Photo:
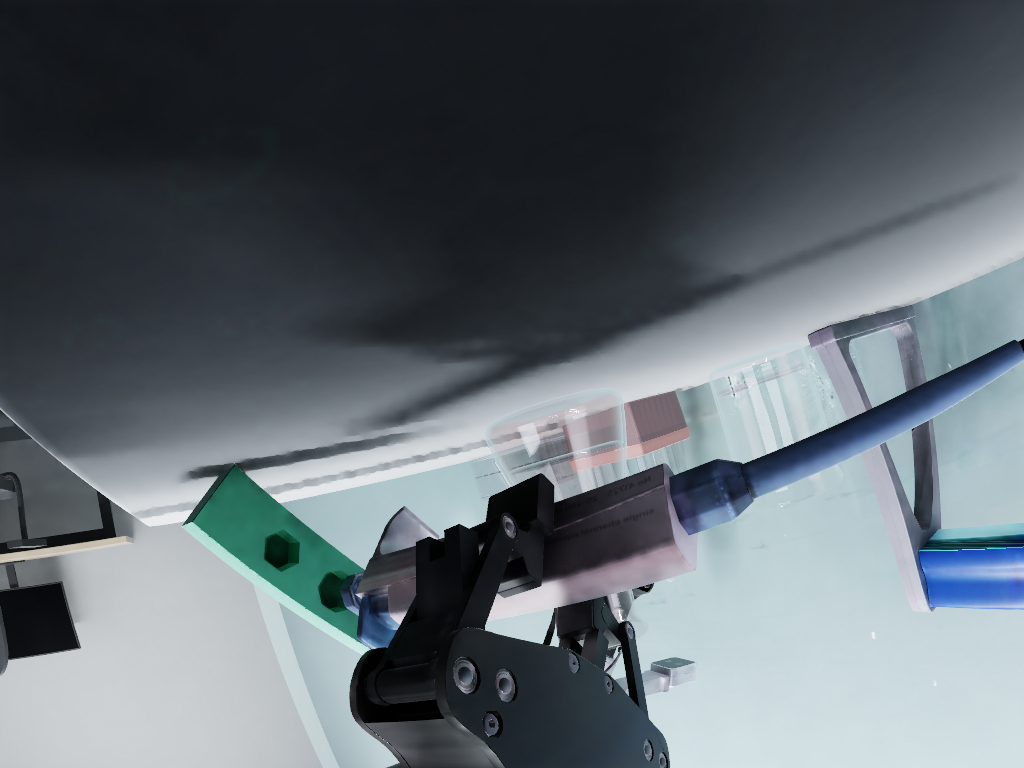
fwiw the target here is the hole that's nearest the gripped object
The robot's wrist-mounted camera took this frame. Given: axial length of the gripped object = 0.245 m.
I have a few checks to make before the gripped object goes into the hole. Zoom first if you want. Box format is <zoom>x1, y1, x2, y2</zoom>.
<zoom>260, 520, 440, 700</zoom>
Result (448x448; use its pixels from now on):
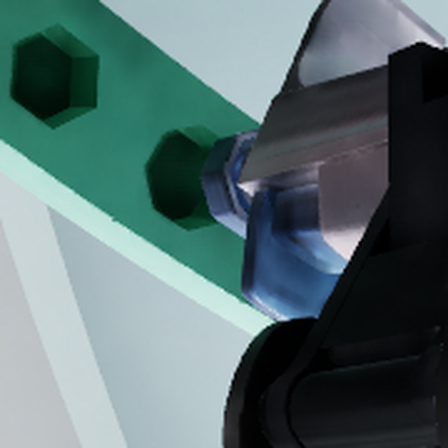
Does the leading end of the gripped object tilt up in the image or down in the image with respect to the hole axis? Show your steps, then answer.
Leading end at (243,185)
30 mm back along its center line: (360,163)
If it were straight, that would be at (337,192)
The difference has a component of 31.1 px up in the image
At about 6.55 px/mm, that's 31.1 / 6.55 = 4.7 mm
Its back end leans asin(4.7 / 30) = 9° that way, so its leading end points down in the image
Final answer: down
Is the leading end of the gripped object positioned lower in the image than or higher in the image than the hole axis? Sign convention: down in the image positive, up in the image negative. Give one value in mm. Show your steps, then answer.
Leading end at (243,185), hole at (194,177)
Gap along the axis ≈ 23.5 mm
Pushed straight in, it lands at (185,179)
Its miss has a component of 2.4 px down in the image
Scale that way ≈ 5.31 px/mm
Offset = 2.4 / 5.31 = 0.5 mm
Final answer: 0.5
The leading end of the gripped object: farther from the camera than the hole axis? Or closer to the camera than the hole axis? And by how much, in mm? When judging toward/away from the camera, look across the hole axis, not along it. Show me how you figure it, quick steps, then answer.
Leading end at (243,185), hole at (194,177)
Gap along the axis ≈ 23.5 mm
Pushed straight in, it lands at (185,179)
Its miss has a component of 8.8 px closer to the camera
Scale that way ≈ 4.89 px/mm
Offset = 8.8 / 4.89 = 1.8 mm
Final answer: closer, 1.8 mm
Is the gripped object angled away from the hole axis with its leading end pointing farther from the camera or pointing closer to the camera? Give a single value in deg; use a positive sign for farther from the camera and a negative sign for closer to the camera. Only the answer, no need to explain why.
-8
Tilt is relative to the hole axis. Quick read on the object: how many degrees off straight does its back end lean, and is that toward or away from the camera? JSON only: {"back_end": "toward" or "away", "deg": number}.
{"back_end": "away", "deg": 8}
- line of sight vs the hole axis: 25°
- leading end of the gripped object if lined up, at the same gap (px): (253,183)
